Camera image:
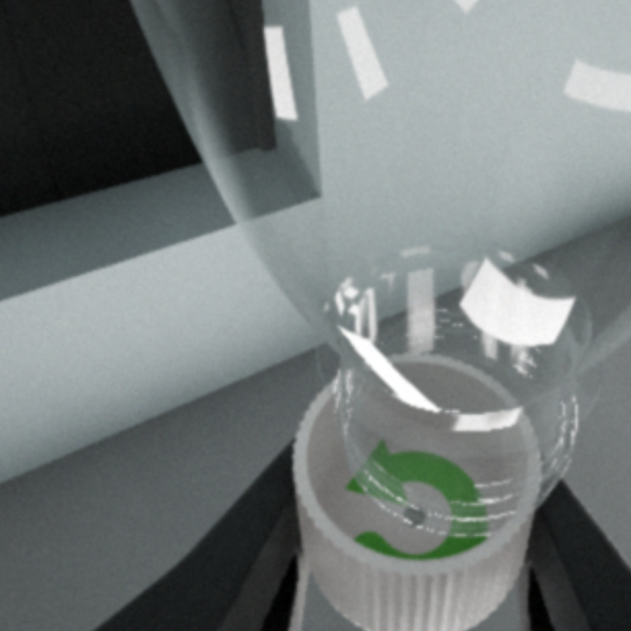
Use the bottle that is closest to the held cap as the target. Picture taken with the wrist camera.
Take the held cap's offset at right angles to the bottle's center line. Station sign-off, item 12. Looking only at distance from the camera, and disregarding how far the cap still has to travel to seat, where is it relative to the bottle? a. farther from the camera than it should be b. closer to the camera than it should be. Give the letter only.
b

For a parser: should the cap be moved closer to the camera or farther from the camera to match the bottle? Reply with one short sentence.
It should be moved farther from the camera.

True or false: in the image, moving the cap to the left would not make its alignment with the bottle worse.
False

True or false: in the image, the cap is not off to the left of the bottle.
False

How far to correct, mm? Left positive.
-4.5 mm
